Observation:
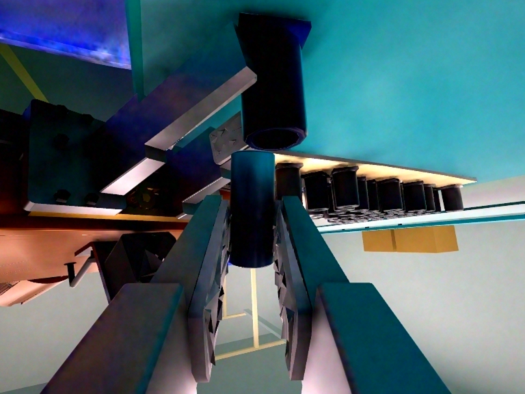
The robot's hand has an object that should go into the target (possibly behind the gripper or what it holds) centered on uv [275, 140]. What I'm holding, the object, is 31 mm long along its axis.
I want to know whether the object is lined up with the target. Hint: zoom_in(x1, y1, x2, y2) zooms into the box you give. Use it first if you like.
zoom_in(140, 90, 380, 330)
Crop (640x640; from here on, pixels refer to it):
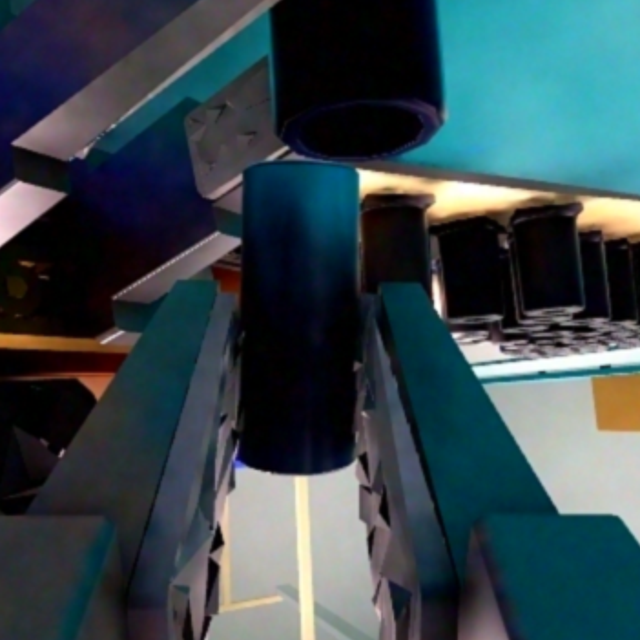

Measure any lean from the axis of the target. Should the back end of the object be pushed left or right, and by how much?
Right, 4°

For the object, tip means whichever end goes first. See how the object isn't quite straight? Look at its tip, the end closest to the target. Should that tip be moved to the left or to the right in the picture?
Left

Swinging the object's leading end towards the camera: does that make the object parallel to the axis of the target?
no

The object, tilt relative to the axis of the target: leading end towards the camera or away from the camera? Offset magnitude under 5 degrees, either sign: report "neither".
towards

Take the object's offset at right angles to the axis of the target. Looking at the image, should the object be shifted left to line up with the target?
No

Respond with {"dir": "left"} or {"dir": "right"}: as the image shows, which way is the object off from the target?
{"dir": "left"}

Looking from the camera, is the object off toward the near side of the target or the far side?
Near side

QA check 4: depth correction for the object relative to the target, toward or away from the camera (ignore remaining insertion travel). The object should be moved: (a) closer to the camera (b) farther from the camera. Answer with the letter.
b

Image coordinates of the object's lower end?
(301, 169)

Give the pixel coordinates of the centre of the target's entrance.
(360, 133)

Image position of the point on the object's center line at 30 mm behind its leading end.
(297, 451)

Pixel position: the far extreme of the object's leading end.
(305, 179)

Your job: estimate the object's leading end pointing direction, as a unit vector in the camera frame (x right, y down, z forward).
[0.01, -1.00, 0.00]

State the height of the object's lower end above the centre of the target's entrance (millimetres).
4 mm

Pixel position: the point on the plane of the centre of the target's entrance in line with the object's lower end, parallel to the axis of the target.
(299, 130)

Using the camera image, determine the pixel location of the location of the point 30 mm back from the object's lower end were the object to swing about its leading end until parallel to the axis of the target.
(315, 459)
